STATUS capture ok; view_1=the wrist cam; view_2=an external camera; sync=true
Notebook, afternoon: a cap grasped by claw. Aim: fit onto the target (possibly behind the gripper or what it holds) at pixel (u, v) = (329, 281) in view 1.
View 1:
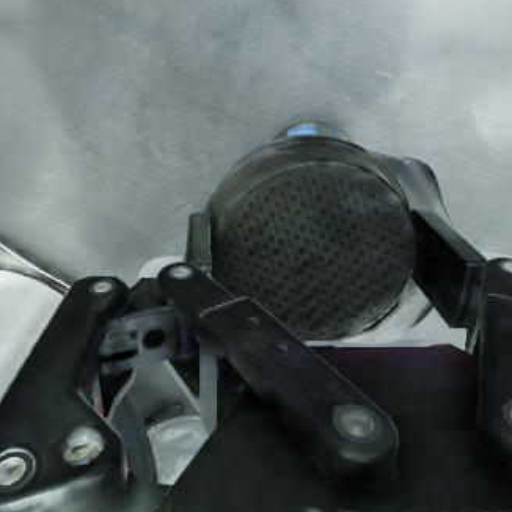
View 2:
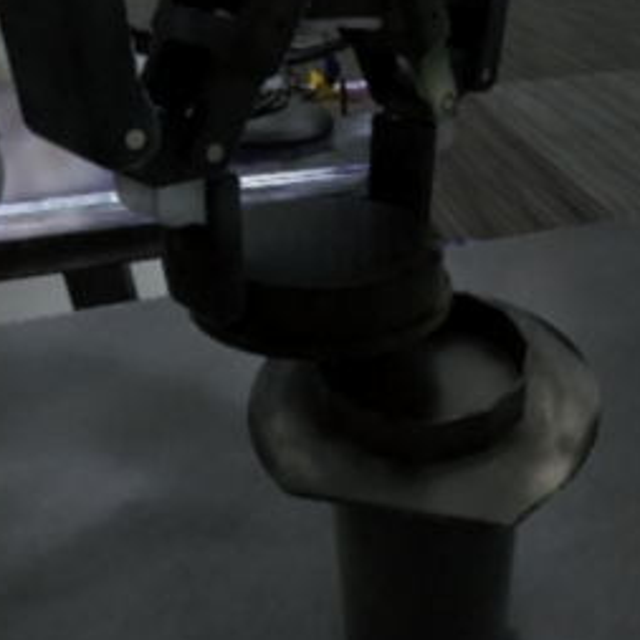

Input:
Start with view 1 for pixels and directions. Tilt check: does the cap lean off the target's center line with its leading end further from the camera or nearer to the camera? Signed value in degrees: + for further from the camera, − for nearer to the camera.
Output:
1
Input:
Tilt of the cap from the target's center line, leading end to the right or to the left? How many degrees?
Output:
8 deg left
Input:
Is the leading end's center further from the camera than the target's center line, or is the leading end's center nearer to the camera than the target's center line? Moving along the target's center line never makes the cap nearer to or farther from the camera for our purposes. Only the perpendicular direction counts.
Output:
nearer
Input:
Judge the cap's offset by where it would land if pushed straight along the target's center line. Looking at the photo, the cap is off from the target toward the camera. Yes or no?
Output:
Yes
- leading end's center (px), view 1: (303, 236)
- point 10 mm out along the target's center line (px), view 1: (331, 295)
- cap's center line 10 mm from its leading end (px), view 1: (308, 248)
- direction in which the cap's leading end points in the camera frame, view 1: [-0.02, -0.40, 0.92]
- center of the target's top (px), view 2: (425, 346)
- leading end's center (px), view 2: (323, 294)
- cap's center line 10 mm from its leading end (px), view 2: (323, 262)
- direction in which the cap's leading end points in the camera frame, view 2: [-0.07, 0.92, 0.39]
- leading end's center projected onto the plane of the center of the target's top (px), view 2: (326, 332)
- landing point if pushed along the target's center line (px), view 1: (301, 219)
